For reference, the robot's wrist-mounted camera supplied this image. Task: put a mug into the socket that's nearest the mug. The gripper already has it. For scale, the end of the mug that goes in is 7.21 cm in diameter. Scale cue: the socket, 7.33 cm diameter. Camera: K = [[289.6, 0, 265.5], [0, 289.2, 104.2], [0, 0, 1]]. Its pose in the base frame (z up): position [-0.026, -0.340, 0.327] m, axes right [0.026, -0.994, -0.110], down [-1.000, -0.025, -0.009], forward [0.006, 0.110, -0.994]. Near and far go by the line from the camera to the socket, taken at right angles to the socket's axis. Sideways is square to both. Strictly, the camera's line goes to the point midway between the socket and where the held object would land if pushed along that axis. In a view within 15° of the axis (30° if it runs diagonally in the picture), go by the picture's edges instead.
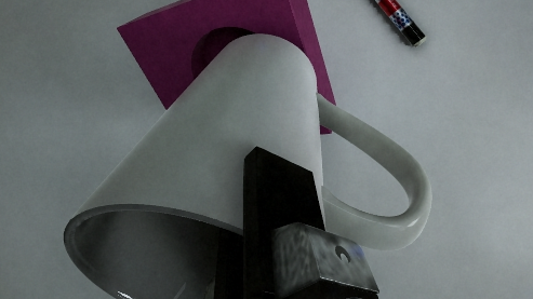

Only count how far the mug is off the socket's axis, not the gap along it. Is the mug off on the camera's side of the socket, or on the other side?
the camera's side

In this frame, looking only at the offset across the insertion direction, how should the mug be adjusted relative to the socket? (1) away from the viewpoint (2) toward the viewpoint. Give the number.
1

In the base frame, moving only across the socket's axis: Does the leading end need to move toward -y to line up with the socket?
No

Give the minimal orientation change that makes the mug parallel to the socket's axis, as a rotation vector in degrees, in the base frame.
[-5, 1, -4]

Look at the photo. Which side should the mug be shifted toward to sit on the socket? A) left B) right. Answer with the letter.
A

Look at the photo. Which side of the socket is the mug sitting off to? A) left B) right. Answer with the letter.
B

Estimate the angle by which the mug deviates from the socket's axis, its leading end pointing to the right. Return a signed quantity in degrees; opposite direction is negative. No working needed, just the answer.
-6

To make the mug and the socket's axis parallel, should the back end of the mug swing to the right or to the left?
Left

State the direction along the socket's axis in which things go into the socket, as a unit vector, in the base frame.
[0.56, -0.18, -0.81]

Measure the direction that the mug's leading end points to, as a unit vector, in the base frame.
[0.58, -0.07, -0.81]

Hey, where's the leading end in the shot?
(263, 83)

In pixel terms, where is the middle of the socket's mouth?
(238, 77)

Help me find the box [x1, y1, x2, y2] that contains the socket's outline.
[191, 26, 288, 118]

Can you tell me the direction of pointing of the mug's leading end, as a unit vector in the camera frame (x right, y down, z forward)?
[0.17, -0.57, 0.80]

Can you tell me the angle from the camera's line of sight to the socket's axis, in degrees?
36

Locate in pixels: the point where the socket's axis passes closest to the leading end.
(234, 81)

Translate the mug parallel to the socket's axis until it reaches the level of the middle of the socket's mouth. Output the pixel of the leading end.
(266, 78)

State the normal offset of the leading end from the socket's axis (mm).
21
